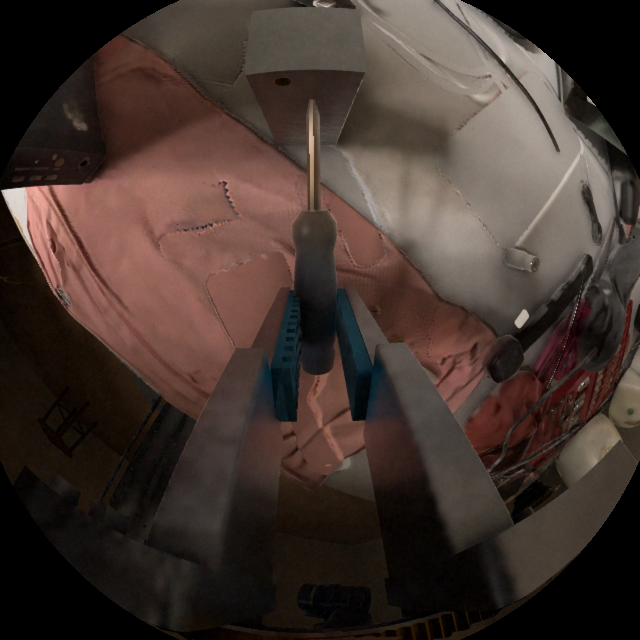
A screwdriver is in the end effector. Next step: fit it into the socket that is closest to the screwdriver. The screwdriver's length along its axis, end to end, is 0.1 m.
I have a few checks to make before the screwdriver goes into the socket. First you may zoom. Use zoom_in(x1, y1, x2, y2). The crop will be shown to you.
zoom_in(210, 50, 350, 190)
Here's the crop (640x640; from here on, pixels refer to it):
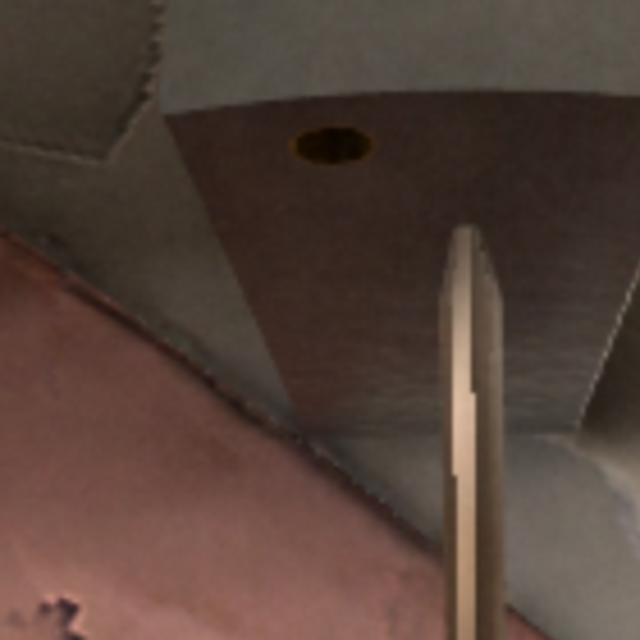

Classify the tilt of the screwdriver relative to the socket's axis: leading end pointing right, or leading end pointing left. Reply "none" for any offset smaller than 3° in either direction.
none

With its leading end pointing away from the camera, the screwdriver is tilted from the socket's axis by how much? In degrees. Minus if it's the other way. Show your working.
If it were straight, the screwdriver would be seen about 61° from end-on
It's seen about 70° from end-on
Its back end leans 70 - 61 = 9° away from the camera, so its leading end points toward the camera
So: -9

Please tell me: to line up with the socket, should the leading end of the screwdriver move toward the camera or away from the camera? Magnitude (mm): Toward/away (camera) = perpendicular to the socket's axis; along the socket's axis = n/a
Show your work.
Leading end at [468, 224], socket at [332, 146]
Gap along the axis ≈ 2.2 mm
Pushed straight in, it lands at [468, 198]
Its miss has a component of 55.5 px away from the camera
Scale that way ≈ 7.37 px/mm
Offset = 55.5 / 7.37 = 7.5 mm
So: 7.5 mm toward

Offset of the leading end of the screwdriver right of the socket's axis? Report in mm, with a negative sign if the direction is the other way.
+8.2

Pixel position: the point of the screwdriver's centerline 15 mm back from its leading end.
[472, 426]

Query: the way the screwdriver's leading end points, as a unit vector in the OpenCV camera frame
[-0.02, -0.84, -0.54]
